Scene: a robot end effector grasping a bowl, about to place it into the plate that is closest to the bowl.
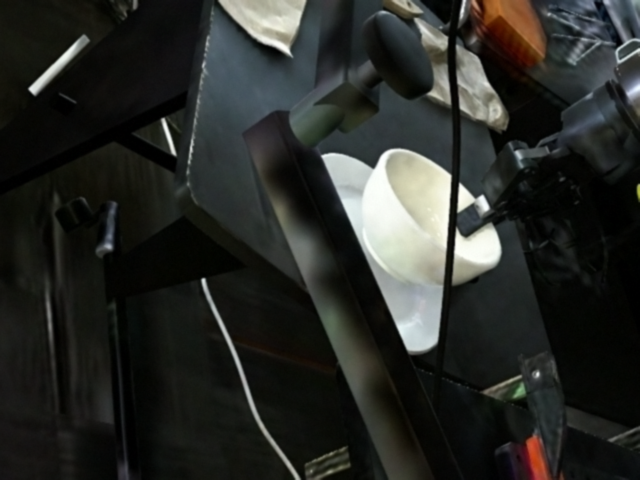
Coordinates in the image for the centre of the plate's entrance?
(379,250)
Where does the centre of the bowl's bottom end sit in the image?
(395,254)
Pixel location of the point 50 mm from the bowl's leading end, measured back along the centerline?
(432,216)
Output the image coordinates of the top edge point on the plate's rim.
(327,159)
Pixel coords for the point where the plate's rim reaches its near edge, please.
(331,277)
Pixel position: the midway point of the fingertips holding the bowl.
(461,229)
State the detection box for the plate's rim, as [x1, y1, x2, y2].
[308, 158, 444, 346]
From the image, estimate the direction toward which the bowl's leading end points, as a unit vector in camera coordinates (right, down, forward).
[-0.60, 0.64, 0.47]
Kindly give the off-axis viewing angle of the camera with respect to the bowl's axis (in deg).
64°
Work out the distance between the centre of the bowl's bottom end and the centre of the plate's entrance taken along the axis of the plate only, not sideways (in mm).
10.1 mm
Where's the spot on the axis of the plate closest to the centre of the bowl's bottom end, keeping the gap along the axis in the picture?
(388,245)
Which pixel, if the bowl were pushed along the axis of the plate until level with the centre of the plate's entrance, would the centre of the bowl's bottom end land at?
(386,259)
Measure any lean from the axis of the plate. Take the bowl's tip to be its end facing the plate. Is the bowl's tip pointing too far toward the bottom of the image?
Yes
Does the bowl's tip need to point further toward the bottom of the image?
No
